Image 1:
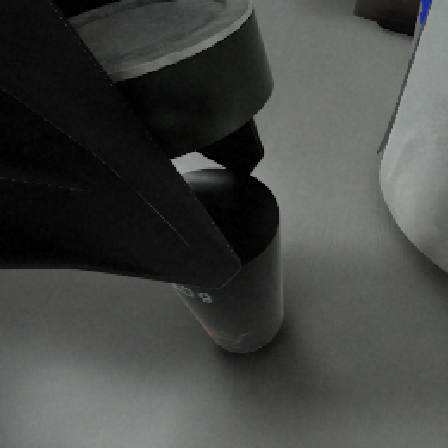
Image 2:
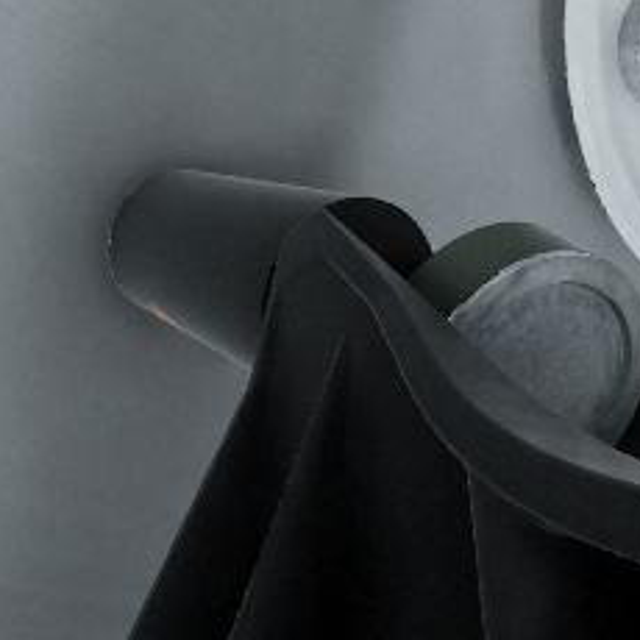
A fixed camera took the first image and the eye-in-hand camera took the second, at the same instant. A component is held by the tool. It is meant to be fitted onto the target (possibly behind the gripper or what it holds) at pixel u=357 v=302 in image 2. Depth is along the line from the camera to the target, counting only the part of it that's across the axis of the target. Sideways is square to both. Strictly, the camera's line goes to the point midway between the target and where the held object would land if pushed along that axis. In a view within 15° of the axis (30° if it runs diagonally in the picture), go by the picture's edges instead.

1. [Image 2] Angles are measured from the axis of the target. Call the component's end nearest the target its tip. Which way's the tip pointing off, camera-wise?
Away from the camera.
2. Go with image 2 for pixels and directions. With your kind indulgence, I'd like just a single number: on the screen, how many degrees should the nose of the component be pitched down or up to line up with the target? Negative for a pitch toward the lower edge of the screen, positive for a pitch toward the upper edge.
-15°
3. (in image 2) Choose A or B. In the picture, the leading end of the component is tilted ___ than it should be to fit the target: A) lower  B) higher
B
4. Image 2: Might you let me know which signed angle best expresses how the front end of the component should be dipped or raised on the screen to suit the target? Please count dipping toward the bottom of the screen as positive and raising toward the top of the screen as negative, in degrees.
+15°
